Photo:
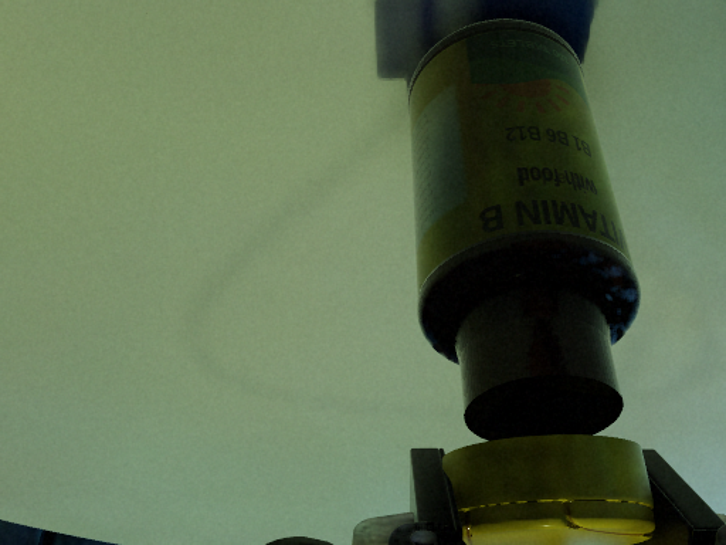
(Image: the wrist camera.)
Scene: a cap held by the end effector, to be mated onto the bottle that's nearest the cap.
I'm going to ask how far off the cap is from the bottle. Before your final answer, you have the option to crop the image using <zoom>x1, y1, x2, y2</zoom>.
<zoom>400, 255, 690, 545</zoom>
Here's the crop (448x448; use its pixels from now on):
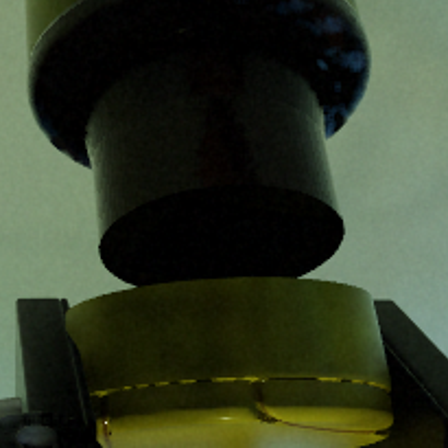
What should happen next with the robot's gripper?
Swing the cap's tail end 13° closer to the camera, pivoting on its leading end. Move the cap 1.8 mm right and 2.5 mm closer to the camera. Then push it straight on.
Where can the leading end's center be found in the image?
(215, 310)
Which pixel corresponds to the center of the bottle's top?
(219, 245)
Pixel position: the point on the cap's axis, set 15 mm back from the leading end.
(228, 431)
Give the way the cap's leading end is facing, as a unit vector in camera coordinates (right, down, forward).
[-0.01, -0.91, 0.42]
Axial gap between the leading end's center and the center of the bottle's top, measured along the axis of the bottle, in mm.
8.0 mm
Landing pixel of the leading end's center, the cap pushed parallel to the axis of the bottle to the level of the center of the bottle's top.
(207, 254)
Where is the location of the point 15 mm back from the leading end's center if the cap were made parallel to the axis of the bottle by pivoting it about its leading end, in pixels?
(231, 425)
